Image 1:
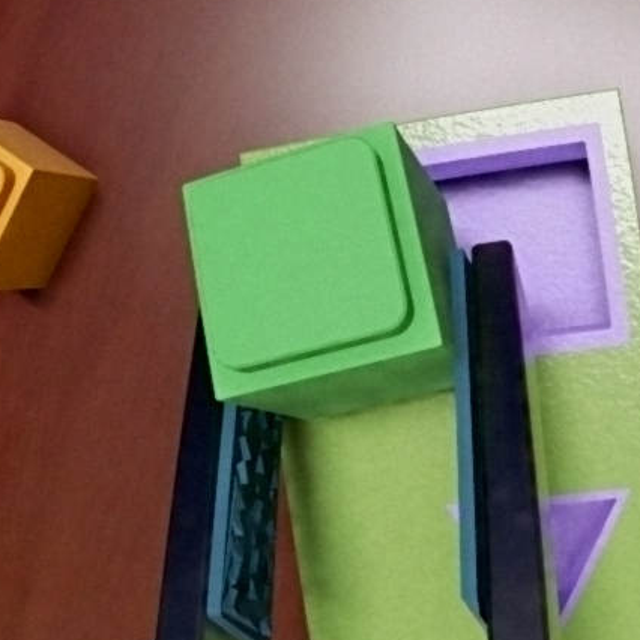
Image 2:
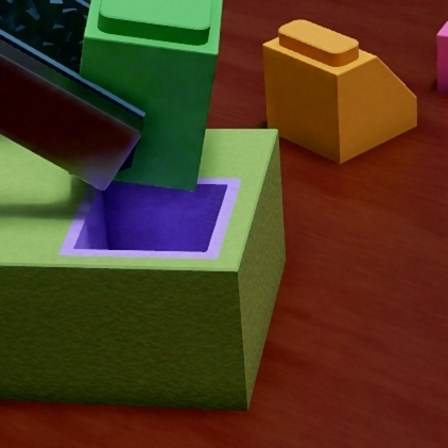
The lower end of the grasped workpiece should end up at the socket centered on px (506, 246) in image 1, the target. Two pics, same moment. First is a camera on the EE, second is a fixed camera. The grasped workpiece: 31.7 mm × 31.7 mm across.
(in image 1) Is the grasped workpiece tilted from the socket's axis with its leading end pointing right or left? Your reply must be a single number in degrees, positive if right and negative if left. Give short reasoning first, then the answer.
Leading end at [377, 309]
30 mm back along its center line: [322, 272]
If it were straight, that would be at [323, 318]
The difference has a component of 2.0 px left
At about 6.76 px/mm, that's 2.0 / 6.76 = 0.3 mm
Its tail end leans asin(0.3 / 30) = 1° that way, so its leading end points right
=> 1
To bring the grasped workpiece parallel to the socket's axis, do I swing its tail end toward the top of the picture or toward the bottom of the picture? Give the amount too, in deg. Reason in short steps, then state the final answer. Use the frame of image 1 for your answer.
Leading end at [377, 309]
30 mm back along its center line: [322, 272]
If it were straight, that would be at [323, 318]
The difference has a component of 45.8 px toward the top of the picture
At about 7.1 px/mm, that's 45.8 / 7.1 = 6.5 mm
Its tail end leans asin(6.5 / 30) = 13° that way, so its leading end points toward the bottom of the picture
=> Down, 13°
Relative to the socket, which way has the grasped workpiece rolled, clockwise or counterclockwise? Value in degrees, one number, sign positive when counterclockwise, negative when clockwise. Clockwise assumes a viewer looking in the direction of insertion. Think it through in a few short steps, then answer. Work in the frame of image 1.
Across its leading end, its midline runs from [291, 332] to [466, 287]
Matched to the socket, that would run from [289, 321] to [468, 298]
So it's rolled about 7° counterclockwise
=> 7
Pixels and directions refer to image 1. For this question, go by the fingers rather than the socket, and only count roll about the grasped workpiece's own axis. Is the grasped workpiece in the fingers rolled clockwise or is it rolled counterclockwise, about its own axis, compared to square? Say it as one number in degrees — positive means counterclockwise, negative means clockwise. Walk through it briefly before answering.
Across its leading end, its midline runs from [291, 332] to [466, 287]
Square in the fingers, that would run from [289, 322] to [468, 296]
So it's rolled about 6° counterclockwise
=> 6
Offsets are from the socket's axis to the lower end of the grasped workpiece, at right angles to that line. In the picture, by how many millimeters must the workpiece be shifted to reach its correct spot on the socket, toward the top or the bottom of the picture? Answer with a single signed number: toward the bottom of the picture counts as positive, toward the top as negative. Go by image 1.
-11.0 mm
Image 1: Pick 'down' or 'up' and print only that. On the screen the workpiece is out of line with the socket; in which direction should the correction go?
up
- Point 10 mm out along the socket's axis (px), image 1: [498, 245]
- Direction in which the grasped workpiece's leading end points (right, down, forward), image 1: [0.27, 0.12, 0.95]
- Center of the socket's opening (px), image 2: [152, 216]
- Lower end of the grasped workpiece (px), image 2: [136, 150]
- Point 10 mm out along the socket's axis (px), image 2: [148, 180]
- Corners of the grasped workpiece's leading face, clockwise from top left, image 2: [80, 110], [201, 126], [195, 192], [67, 174]
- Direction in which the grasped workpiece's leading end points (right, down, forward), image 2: [-0.09, 0.80, 0.59]
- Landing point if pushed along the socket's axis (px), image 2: [138, 170]
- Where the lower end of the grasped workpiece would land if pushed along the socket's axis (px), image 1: [385, 308]
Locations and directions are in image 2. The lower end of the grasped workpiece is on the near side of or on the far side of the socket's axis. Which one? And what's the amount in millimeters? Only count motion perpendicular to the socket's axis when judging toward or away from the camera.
Far side, 23.9 mm
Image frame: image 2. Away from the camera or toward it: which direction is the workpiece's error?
Away from the camera.
